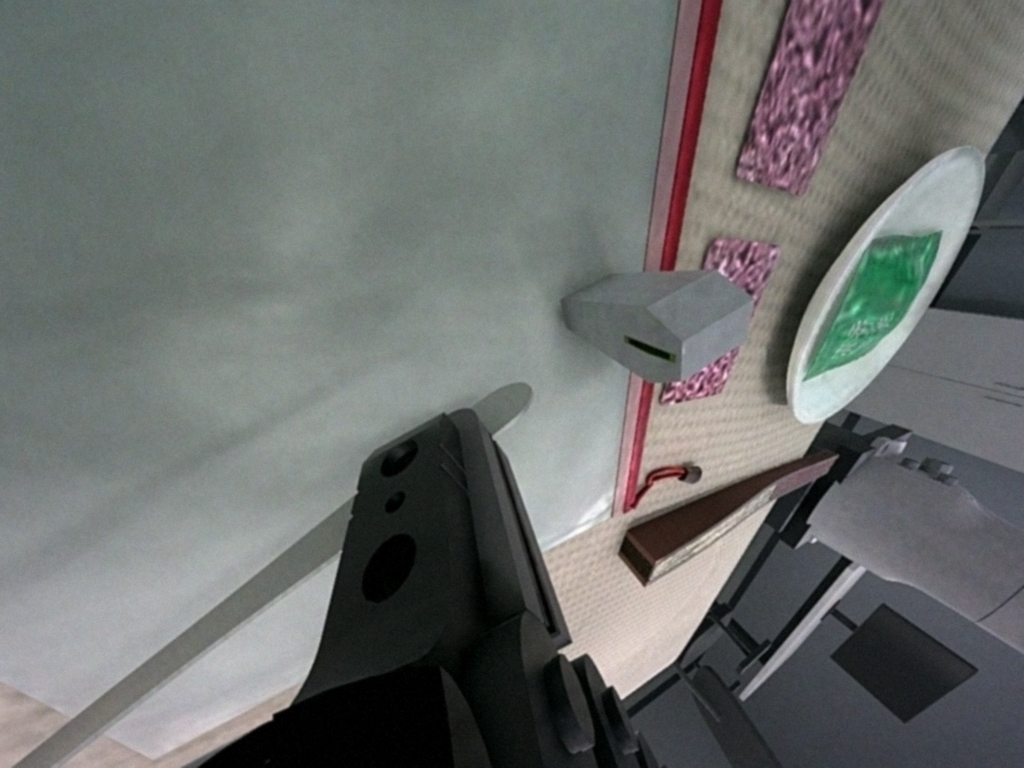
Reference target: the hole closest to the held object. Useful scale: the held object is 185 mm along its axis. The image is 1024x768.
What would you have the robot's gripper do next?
Swing the held object's back end 8° up in the image and 3° toward the camera, pivoting on its leading end. Shift the held object 6.5 mm down in the image and 5.2 mm away from the camera. Then push it straight in.
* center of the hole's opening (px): (647, 349)
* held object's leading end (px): (529, 386)
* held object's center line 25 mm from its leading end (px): (439, 455)
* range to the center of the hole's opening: 8.9 cm
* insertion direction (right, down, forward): [0.86, -0.47, 0.21]
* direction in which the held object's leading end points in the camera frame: [0.79, -0.59, 0.17]
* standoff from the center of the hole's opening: 35.1 mm
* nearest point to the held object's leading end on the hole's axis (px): (538, 413)
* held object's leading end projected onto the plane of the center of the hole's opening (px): (646, 321)
